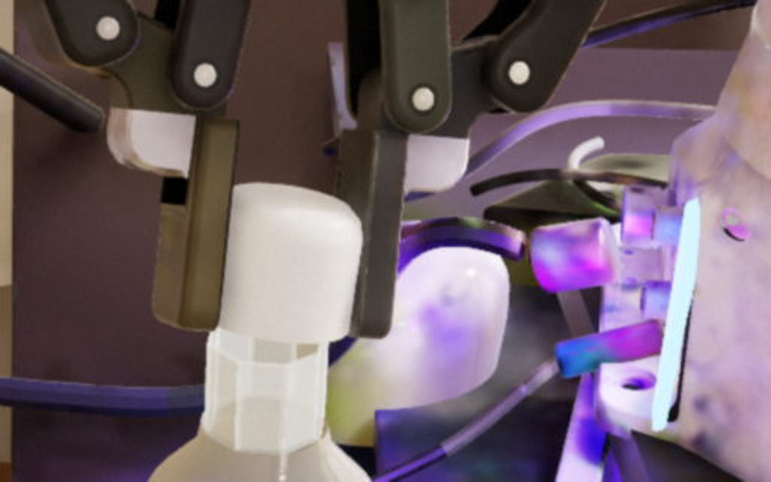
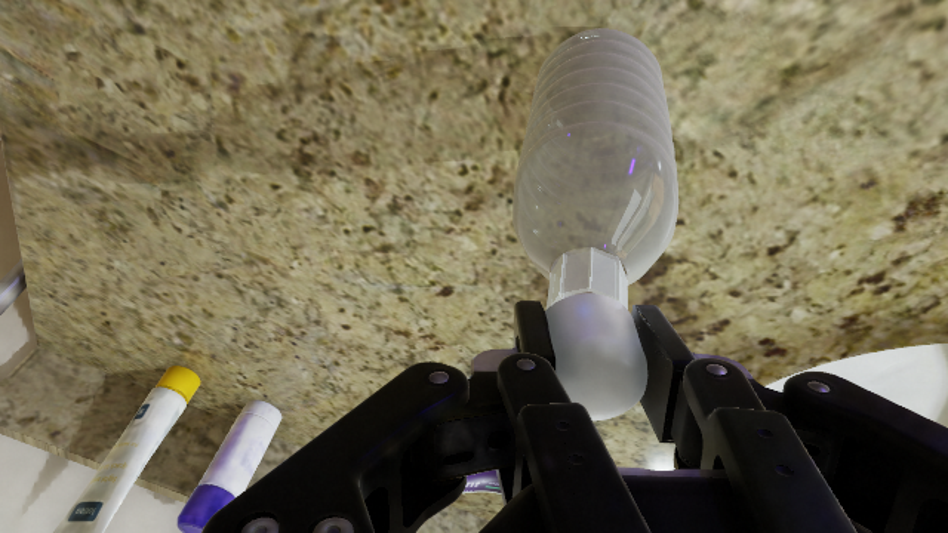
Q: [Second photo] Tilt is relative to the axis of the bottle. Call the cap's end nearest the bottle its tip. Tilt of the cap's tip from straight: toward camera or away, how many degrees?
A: Away, 9°
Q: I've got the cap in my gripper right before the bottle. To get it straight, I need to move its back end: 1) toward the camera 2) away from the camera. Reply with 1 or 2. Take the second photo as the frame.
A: 2
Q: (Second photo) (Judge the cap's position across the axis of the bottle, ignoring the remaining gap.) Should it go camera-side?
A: Yes.
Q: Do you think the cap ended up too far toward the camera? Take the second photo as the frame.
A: No
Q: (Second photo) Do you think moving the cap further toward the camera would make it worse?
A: No
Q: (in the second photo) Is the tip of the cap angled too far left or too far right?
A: Too far left
